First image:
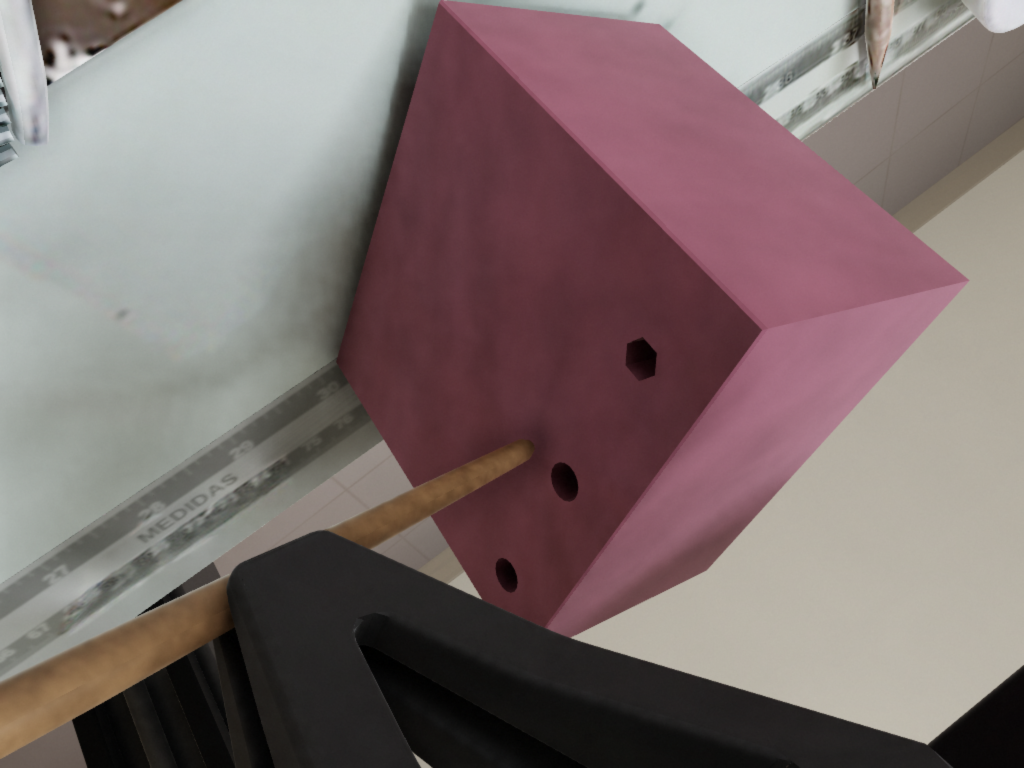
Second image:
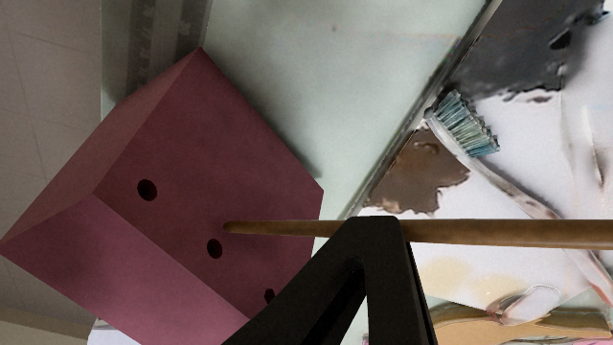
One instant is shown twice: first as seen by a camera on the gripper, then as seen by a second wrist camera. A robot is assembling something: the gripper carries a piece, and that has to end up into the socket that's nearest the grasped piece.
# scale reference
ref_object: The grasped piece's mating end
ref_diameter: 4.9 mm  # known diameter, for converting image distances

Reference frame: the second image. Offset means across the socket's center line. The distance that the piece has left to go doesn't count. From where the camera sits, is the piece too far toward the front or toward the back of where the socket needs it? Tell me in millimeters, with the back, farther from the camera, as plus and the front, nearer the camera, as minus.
+6.8 mm
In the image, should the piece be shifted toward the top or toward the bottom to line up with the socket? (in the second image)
Toward the bottom
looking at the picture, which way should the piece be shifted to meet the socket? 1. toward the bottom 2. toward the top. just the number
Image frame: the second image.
1
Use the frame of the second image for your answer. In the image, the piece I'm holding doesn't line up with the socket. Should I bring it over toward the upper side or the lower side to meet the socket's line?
lower
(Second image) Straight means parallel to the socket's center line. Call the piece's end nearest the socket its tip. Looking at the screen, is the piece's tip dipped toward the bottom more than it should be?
No
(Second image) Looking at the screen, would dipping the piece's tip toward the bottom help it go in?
Yes
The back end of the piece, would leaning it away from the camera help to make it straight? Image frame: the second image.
Yes
